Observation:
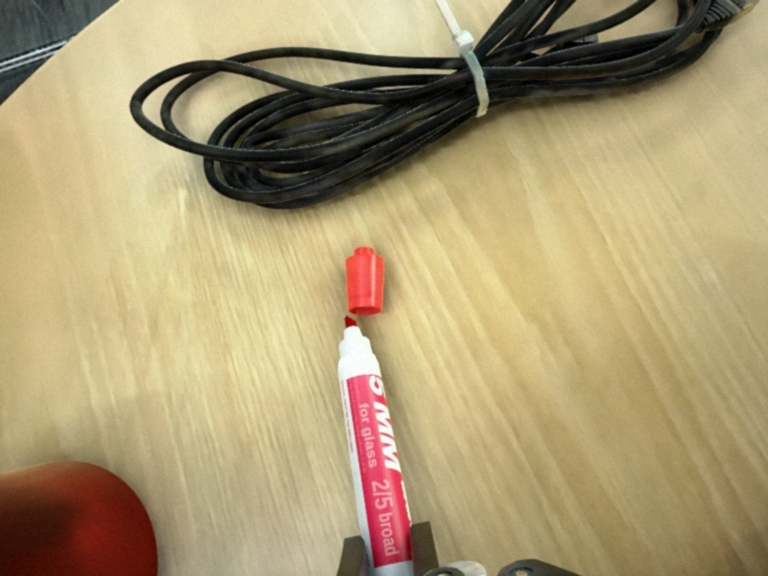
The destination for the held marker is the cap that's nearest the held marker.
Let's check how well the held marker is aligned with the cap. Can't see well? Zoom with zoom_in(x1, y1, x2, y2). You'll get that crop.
zoom_in(290, 280, 390, 380)
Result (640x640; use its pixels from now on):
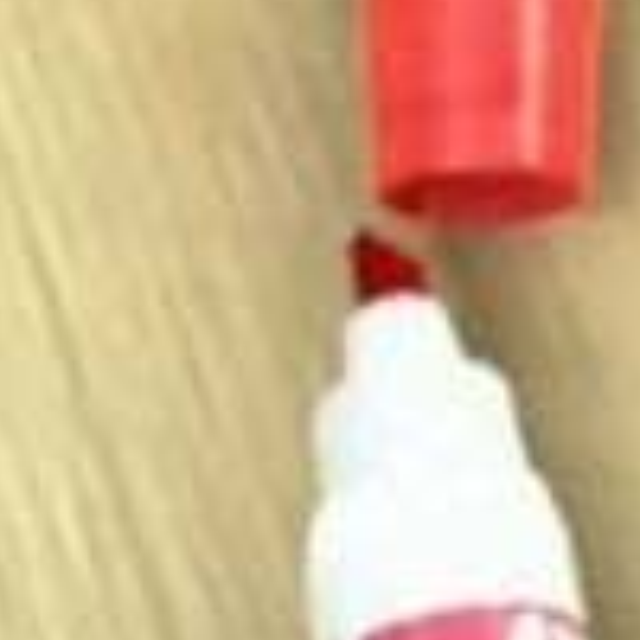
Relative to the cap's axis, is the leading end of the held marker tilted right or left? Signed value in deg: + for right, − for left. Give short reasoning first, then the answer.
Leading end at (371, 238)
20 mm back along its center line: (416, 505)
If it were straight, that would be at (369, 535)
The difference has a component of 48.0 px right
At about 15.64 px/mm, that's 48.0 / 15.64 = 3.1 mm
Its back end leans asin(3.1 / 20) = 9° that way, so its leading end points left
Answer: -9
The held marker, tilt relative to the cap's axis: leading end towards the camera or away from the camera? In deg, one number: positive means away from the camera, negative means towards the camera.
+16
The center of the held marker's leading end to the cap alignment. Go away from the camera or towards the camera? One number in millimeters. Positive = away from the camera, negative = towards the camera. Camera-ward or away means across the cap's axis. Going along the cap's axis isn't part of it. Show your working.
Leading end at (371, 238), cap at (479, 198)
Gap along the axis ≈ 3.7 mm
Pushed straight in, it lands at (371, 185)
Its miss has a component of 13.0 px towards the camera
Scale that way ≈ 4.19 px/mm
Offset = 13.0 / 4.19 = 3.1 mm
Answer: +3.1
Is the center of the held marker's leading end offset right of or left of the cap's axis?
left
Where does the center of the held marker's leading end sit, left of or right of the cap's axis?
left
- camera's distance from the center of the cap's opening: 21.5 cm
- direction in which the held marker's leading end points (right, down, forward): [-0.19, -0.81, 0.55]
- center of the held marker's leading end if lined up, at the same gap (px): (479, 250)
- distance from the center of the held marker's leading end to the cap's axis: 8.0 mm
